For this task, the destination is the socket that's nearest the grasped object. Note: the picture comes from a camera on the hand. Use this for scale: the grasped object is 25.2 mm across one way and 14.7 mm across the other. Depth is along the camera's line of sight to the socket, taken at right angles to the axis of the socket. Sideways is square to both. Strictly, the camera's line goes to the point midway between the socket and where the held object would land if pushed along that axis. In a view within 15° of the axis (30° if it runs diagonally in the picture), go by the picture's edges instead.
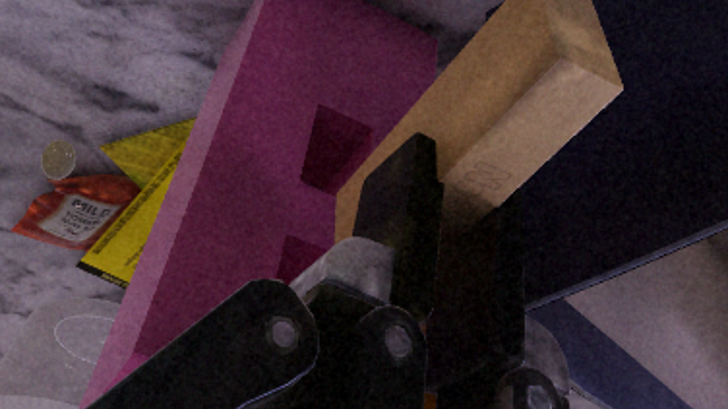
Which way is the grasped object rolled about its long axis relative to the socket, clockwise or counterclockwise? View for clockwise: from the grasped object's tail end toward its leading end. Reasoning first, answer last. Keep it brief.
Across its leading end, its midline runs from (333, 238) to (389, 257)
Matched to the socket, that would run from (333, 236) to (389, 260)
So it's rolled about 6° counterclockwise
So: counterclockwise
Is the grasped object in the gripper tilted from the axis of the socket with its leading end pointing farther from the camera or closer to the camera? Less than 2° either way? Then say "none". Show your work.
If it were straight, the grasped object would be seen about 41° from end-on
It's seen about 45° from end-on
Its tail end leans 45 - 41 = 4° farther from the camera, so its leading end points closer to the camera
So: closer
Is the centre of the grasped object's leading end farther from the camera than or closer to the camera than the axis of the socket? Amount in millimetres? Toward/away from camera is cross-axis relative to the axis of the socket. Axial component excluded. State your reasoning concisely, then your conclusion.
Leading end at (362, 248), socket at (310, 300)
Gap along the axis ≈ 21.9 mm
Pushed straight in, it lands at (319, 292)
Its miss has a component of 12.0 px farther from the camera
Scale that way ≈ 3.55 px/mm
Offset = 12.0 / 3.55 = 3.4 mm
So: 3.4 mm farther
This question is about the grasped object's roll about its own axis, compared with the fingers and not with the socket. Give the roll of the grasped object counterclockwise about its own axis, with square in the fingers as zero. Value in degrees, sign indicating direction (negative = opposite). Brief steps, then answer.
Across its leading end, its midline runs from (333, 238) to (389, 257)
Square in the fingers, that would run from (333, 235) to (389, 260)
So it's rolled about 6° counterclockwise
So: 6
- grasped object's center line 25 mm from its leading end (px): (422, 185)
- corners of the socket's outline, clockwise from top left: (286, 233), (353, 261), (335, 374), (259, 346)
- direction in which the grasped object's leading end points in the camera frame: [-0.54, 0.68, 0.50]
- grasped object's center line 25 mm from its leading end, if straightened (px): (418, 189)
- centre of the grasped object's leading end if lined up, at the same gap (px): (352, 256)
